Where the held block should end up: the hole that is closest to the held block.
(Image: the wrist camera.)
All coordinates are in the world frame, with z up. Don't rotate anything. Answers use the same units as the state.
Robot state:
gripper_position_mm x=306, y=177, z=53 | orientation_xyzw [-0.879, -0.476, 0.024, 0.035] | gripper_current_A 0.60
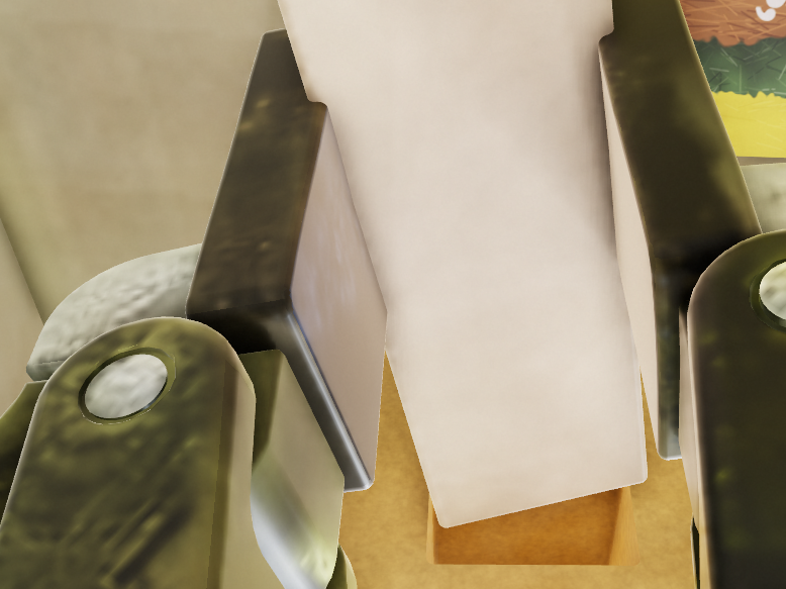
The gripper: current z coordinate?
53 mm
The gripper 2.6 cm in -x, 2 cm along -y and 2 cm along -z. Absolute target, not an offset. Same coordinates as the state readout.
x=280, y=157, z=33
